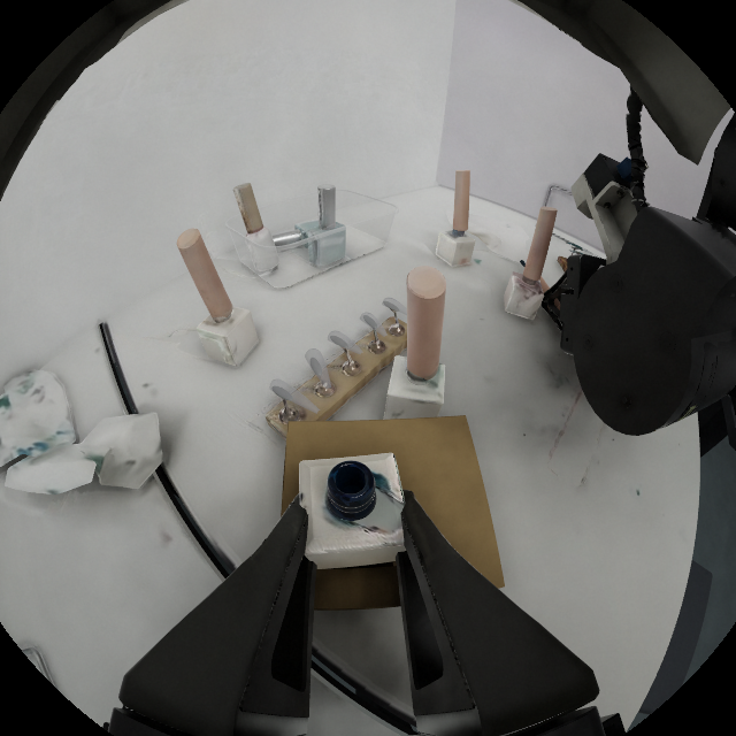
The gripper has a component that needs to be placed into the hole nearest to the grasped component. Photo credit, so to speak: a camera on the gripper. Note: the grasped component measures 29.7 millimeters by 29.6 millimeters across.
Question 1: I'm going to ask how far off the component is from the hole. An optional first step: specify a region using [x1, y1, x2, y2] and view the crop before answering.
[250, 400, 440, 590]
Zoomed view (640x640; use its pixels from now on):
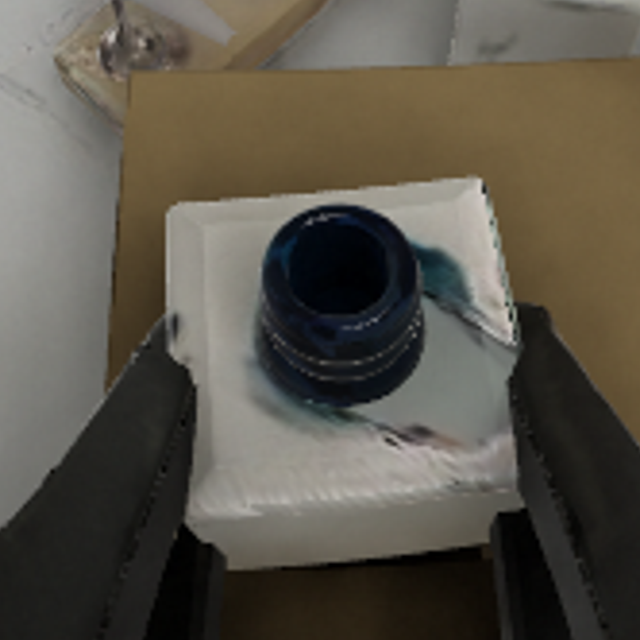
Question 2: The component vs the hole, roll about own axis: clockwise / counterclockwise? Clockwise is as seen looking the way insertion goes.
Counterclockwise
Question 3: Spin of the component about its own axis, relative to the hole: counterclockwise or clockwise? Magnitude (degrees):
4.0° counterclockwise
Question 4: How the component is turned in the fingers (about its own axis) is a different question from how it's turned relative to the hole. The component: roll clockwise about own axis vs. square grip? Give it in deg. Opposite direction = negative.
-5.7
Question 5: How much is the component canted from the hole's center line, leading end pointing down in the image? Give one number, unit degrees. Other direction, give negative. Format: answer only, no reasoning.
4.6
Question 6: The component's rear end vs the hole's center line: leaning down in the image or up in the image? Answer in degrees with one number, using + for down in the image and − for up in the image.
-4.6
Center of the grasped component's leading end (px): [349, 428]
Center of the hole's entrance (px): [353, 429]
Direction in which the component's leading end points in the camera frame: [-0.02, 0.73, 0.69]
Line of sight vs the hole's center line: 12.2°
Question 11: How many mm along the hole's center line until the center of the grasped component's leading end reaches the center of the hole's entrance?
Unclear from nearly end-on: probably 0 to 10 mm. A side view would help.
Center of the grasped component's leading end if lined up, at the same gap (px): [353, 426]
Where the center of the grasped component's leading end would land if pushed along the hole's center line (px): [349, 432]
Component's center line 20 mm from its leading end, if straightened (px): [349, 382]
